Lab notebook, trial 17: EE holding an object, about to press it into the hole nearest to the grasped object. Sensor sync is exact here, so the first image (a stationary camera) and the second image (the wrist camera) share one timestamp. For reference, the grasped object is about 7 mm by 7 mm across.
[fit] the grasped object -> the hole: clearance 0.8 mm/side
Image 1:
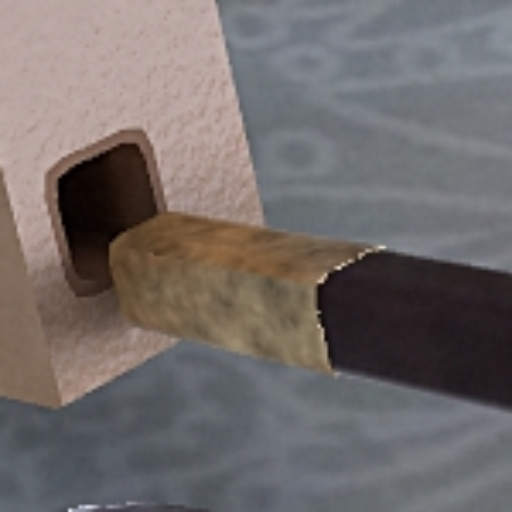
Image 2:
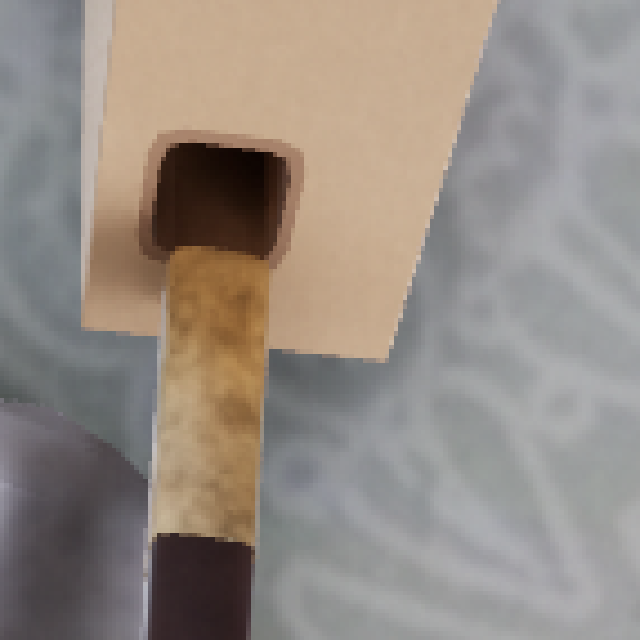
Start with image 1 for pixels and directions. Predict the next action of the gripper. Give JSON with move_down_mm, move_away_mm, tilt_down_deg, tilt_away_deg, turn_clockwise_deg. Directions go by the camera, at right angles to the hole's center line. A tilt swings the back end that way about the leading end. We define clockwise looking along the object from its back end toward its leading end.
{"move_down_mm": -3.5, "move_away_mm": -2.3, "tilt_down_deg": -2, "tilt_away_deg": 2, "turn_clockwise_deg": 1}
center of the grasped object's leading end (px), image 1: (144, 267)
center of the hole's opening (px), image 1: (109, 212)
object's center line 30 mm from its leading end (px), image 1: (453, 330)
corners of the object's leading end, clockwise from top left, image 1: (94, 240), (169, 202), (192, 292), (118, 332)
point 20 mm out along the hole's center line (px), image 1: (312, 237)
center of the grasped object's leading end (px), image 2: (216, 280)
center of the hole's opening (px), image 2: (219, 204)
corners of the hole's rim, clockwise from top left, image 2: (163, 138), (296, 154), (272, 264), (147, 250)
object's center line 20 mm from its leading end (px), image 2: (200, 544)
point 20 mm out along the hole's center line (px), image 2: (220, 473)
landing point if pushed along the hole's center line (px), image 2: (216, 257)
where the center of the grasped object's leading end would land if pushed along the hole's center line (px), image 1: (127, 264)
